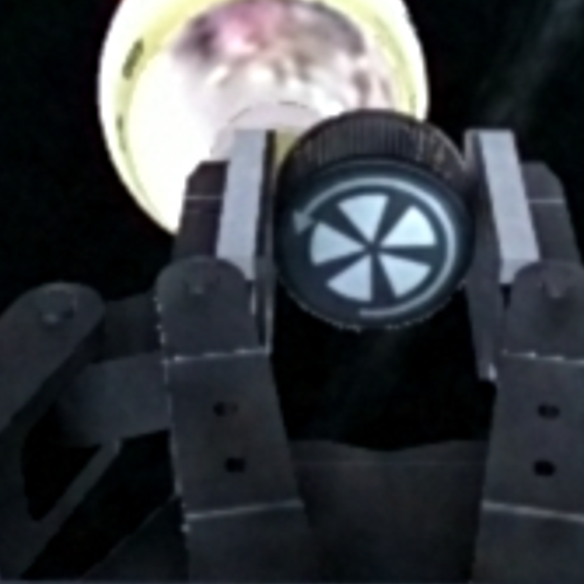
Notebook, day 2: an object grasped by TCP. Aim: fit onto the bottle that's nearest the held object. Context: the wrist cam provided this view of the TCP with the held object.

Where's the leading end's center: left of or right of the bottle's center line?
right
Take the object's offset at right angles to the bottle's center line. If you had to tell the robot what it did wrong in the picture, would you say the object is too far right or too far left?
I'd say it's too far right.
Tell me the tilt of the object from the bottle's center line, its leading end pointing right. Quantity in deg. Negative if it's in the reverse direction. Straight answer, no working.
+8.2
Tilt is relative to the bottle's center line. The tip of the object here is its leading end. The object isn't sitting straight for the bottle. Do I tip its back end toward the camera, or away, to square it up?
Toward
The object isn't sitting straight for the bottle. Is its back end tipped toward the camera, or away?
Away
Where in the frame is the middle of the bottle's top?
(283, 194)
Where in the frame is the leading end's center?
(371, 196)
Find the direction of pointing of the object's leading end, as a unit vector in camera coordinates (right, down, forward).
[0.01, -0.54, 0.84]
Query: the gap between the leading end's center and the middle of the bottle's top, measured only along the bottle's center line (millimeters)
9.1 mm
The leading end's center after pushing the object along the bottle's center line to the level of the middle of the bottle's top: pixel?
(364, 177)
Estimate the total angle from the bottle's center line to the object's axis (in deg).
11.3°
